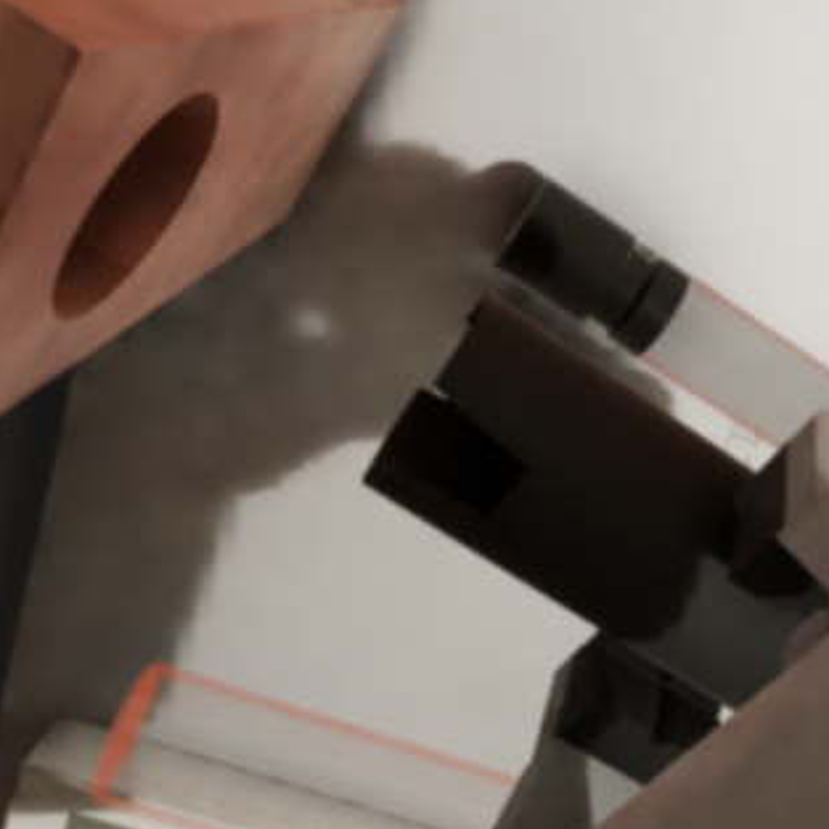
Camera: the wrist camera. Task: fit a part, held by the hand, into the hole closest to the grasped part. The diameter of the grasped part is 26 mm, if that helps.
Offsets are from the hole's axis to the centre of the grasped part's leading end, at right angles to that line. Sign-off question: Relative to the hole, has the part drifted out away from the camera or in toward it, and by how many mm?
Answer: Out away from the camera, 4.2 mm

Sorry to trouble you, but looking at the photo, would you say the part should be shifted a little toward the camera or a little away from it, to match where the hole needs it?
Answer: toward
